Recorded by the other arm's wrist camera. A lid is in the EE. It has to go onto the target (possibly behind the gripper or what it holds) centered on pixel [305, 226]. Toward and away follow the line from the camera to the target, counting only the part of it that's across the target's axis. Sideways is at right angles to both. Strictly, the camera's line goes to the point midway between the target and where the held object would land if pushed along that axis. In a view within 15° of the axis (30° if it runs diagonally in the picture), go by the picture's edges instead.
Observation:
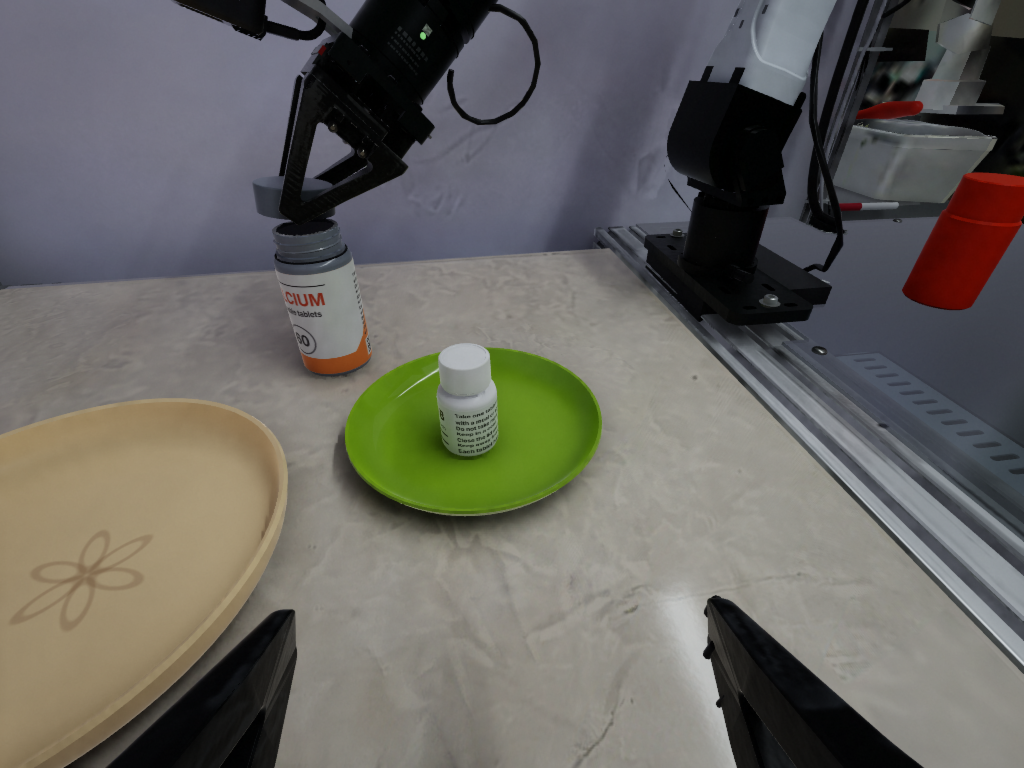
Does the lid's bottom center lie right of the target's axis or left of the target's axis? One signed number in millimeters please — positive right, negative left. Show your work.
Bottom at (297, 211), target at (305, 226)
Gap along the axis ≈ 5.4 mm
Pushed straight on, it lands at (299, 219)
Its miss has a component of 4.2 px left
Scale that way ≈ 1.59 px/mm
Offset = 4.2 / 1.59 = 2.6 mm
Final answer: -2.6
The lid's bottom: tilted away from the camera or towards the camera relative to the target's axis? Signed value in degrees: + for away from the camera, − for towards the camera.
-1
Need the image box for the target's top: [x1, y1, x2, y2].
[272, 217, 337, 236]
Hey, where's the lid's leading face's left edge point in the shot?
(256, 210)
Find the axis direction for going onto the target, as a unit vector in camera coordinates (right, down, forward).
[0.01, 0.82, 0.57]
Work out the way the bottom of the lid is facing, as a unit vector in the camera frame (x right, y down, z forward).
[-0.11, 0.85, 0.52]
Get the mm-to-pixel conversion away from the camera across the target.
0.4
